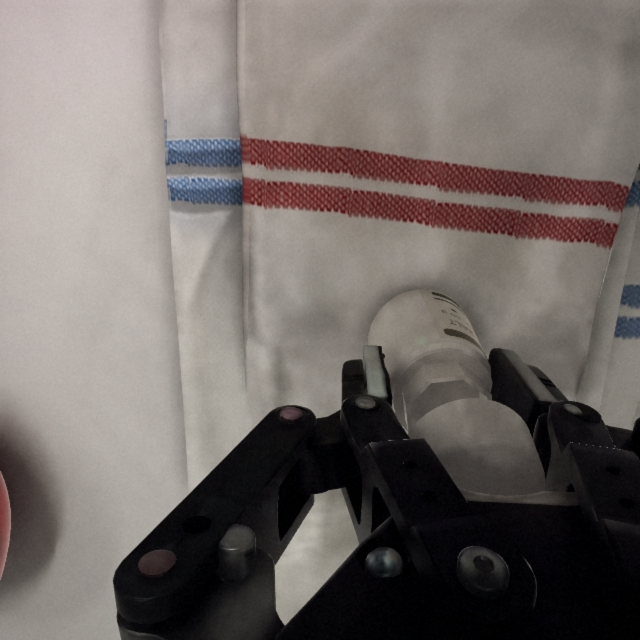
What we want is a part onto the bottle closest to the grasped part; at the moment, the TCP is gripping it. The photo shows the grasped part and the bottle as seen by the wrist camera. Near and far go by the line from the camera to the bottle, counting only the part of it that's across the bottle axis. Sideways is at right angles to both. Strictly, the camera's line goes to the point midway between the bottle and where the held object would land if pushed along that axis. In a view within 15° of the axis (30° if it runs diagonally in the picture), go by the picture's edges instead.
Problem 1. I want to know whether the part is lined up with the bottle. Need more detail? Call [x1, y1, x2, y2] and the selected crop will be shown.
[280, 290, 580, 590]
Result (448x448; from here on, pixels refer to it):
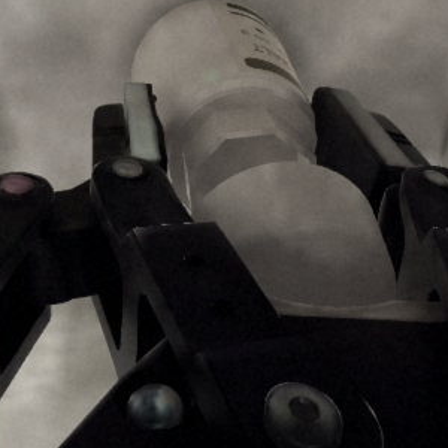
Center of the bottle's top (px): (253, 186)
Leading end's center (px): (277, 249)
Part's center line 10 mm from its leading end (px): (292, 289)
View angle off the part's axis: 38°
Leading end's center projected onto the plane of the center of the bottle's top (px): (244, 163)
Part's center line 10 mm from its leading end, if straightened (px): (292, 288)
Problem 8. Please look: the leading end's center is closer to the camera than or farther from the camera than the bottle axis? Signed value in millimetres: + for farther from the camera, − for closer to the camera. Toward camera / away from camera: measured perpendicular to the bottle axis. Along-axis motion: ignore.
-5.7
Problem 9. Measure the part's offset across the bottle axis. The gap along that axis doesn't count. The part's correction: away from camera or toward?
Away from the camera.
